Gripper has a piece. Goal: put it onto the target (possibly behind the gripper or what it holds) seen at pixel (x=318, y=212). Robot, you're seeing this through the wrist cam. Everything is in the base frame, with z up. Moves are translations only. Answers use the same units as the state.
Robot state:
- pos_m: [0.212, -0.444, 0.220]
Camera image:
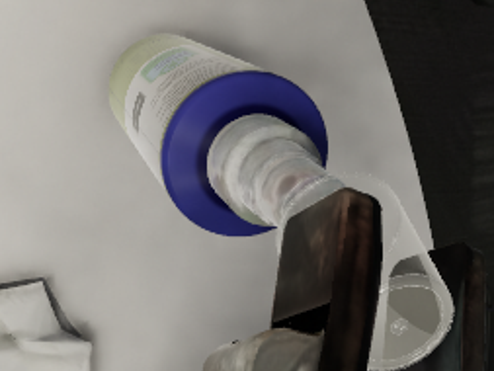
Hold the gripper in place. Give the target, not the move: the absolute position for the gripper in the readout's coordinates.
[0.212, -0.444, 0.220]

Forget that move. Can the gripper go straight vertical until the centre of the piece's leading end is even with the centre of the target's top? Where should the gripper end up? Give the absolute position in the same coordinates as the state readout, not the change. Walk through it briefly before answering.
Now at [0.212, -0.444, 0.220]
Move by [0.000, 0.000, -0.015]
x: 0.212 + 0.000 = 0.212
y: -0.444 + 0.000 = -0.444
z: 0.220 - 0.015 = 0.205
So: [0.212, -0.444, 0.205]
